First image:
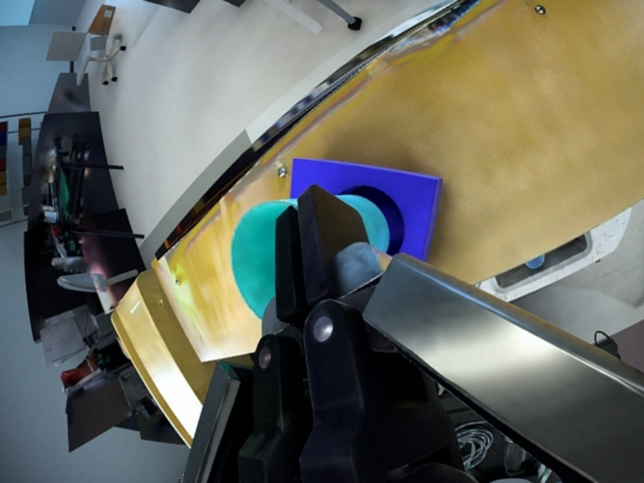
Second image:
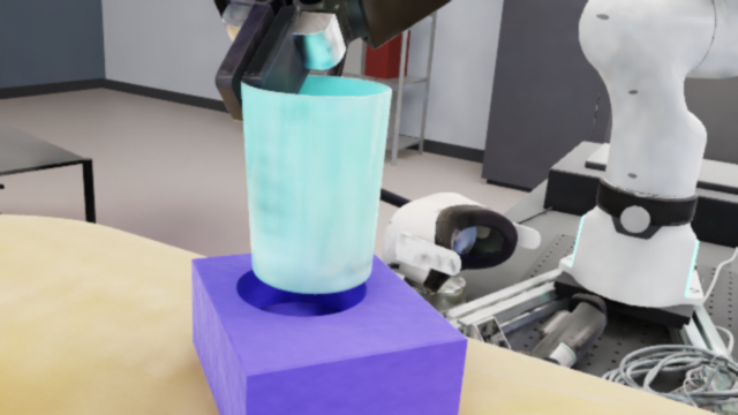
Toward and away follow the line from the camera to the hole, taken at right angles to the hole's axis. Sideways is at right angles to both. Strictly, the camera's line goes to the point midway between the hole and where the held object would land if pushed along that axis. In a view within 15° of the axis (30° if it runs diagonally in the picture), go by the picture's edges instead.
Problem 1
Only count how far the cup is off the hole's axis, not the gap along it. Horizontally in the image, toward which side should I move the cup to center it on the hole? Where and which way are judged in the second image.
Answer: The left.

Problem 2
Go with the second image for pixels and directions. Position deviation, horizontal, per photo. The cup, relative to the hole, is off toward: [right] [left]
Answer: Right

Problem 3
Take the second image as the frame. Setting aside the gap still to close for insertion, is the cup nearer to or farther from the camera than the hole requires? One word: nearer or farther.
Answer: nearer
